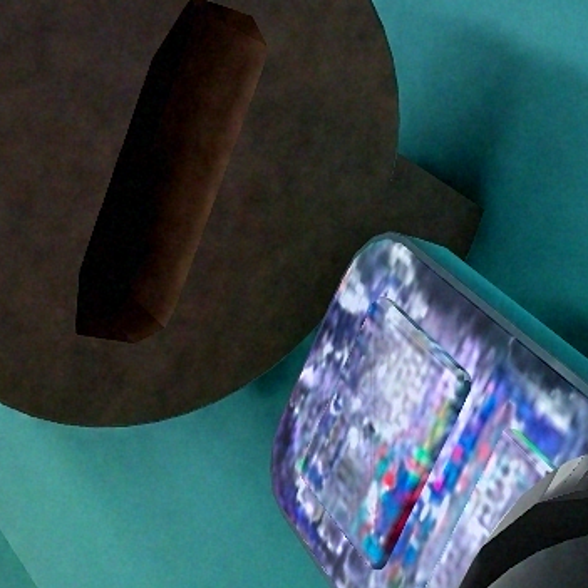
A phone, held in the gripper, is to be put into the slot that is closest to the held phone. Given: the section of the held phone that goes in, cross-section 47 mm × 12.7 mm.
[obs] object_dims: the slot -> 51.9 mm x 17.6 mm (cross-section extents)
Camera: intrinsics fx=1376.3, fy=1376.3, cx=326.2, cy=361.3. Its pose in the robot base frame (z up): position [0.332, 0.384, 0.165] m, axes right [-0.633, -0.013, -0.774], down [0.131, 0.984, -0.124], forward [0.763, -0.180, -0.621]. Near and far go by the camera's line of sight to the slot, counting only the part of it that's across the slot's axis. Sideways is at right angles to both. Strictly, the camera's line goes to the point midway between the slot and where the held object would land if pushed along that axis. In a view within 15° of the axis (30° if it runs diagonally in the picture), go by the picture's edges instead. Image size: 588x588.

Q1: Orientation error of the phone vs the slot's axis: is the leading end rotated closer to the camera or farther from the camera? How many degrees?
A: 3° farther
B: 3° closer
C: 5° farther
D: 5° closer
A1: C

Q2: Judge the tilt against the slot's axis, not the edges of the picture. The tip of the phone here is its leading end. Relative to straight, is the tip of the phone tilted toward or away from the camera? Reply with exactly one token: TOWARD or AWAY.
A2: AWAY

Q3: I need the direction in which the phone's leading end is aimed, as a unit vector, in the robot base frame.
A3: [0.80, -0.59, -0.12]

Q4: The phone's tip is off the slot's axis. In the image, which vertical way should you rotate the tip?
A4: Down

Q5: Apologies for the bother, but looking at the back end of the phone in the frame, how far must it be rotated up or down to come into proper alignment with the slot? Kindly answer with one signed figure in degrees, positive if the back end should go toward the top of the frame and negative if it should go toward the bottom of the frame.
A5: +5°

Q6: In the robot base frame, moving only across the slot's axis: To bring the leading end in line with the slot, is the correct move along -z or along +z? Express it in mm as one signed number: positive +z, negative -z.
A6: +28

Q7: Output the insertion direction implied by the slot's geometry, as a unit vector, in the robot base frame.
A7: [0.84, -0.55, 0.00]

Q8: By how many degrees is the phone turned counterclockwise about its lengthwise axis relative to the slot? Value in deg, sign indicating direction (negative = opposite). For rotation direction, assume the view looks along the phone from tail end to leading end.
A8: 0

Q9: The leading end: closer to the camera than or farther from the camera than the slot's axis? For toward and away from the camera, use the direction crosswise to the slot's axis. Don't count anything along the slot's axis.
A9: farther

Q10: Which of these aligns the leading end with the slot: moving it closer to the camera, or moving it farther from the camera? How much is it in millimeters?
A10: closer, 32 mm

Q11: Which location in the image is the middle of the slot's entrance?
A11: [167, 179]

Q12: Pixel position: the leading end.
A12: [333, 351]

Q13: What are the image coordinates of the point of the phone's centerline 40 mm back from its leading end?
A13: [458, 489]

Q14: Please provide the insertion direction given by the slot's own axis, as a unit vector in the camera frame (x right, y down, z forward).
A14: [-0.52, -0.43, 0.74]

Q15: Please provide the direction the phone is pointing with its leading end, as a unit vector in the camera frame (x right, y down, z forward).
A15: [-0.41, -0.46, 0.79]

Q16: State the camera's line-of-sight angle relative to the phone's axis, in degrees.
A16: 38°

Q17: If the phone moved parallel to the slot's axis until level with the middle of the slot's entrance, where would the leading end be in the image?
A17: [283, 310]
